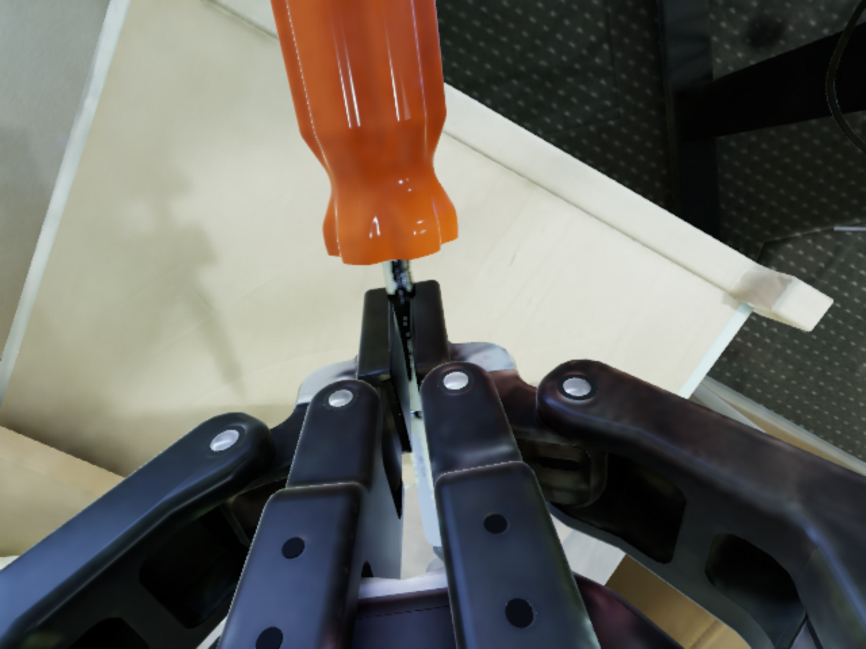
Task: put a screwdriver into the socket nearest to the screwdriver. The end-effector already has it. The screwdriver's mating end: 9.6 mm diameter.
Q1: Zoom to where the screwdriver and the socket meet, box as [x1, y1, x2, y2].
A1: [380, 490, 520, 630]
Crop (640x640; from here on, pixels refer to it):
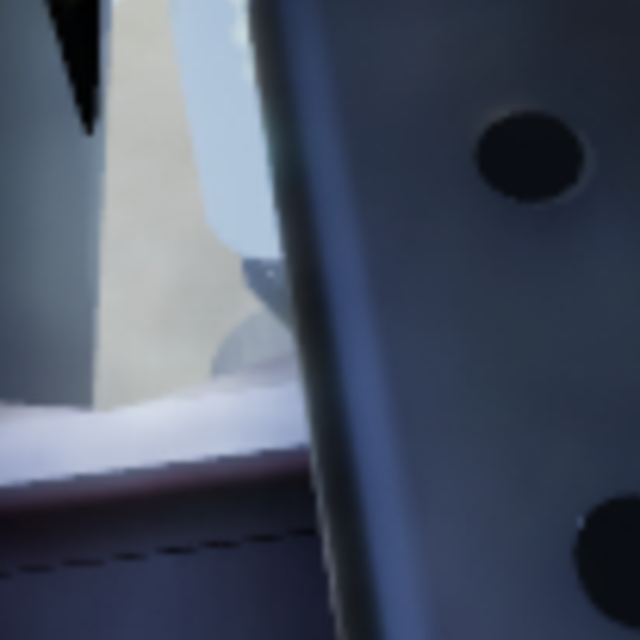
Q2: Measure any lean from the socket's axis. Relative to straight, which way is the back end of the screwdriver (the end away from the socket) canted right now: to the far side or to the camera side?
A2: Camera side
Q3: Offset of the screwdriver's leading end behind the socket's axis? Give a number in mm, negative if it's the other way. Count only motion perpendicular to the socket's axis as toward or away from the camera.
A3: -1.0
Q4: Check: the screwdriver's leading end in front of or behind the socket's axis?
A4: In front
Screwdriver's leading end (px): (298, 330)
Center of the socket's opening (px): (306, 368)
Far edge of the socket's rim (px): (294, 297)
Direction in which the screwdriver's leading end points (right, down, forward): [0.12, 0.89, 0.43]
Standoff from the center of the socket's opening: 4.2 mm
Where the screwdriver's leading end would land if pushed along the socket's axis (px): (306, 379)
